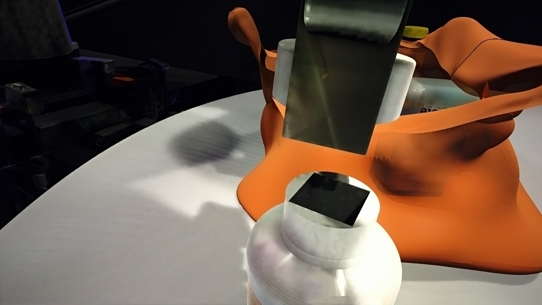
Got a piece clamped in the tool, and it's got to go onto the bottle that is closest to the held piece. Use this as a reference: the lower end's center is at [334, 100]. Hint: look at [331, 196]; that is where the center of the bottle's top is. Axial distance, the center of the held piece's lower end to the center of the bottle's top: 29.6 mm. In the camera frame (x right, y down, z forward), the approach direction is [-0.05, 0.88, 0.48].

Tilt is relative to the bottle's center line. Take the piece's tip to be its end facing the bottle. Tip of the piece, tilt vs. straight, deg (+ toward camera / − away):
3°
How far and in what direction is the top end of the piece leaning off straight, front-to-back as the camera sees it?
3° away from the camera
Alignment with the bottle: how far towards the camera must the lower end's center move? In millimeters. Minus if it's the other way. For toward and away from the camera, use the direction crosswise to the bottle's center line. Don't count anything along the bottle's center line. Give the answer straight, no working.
8.9
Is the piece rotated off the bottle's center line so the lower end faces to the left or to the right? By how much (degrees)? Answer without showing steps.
3° left
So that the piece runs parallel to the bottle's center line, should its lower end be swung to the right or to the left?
right
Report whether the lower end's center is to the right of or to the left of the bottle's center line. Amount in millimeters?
4.1 mm left
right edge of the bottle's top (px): [380, 205]
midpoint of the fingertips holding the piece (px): [329, 117]
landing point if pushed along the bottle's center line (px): [322, 179]
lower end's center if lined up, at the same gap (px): [346, 112]
